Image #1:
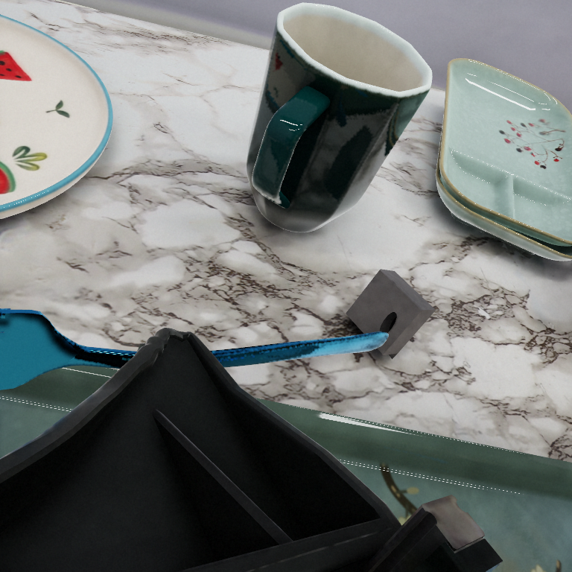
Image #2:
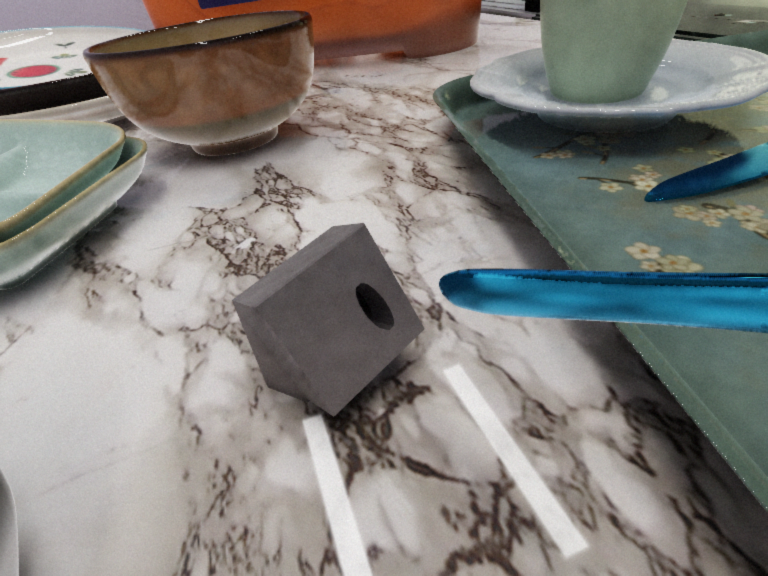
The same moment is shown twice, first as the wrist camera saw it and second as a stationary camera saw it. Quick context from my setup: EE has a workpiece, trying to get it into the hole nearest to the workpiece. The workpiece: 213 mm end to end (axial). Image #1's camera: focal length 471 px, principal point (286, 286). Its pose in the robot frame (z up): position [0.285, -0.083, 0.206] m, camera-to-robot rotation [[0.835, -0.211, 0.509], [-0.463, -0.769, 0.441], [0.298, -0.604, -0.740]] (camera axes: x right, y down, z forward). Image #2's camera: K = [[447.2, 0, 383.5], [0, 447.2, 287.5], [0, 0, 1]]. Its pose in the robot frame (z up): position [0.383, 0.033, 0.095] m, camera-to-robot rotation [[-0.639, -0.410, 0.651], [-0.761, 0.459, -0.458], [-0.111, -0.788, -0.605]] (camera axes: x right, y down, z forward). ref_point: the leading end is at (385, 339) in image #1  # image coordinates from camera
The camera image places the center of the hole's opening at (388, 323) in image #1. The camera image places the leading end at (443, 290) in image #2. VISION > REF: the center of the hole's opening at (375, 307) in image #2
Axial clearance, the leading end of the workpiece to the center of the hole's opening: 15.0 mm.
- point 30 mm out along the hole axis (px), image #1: (357, 324)

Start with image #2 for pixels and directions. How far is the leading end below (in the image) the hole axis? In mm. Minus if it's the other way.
-6.3

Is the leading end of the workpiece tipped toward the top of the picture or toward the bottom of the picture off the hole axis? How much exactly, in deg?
down, 0.4°
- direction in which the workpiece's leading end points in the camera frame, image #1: [0.64, 0.03, 0.76]
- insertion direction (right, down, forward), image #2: [-0.54, -0.07, 0.84]
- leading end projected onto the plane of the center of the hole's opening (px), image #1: (399, 338)
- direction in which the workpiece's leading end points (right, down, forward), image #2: [-0.55, -0.06, 0.83]

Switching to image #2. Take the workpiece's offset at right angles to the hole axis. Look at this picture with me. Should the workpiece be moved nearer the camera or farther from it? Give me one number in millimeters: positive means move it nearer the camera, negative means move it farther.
+7.7 mm
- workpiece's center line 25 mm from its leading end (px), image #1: (358, 342)
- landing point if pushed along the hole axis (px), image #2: (404, 286)
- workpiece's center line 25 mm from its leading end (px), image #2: (536, 299)

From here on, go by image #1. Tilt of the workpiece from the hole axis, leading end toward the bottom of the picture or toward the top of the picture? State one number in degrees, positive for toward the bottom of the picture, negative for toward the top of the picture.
-0.5
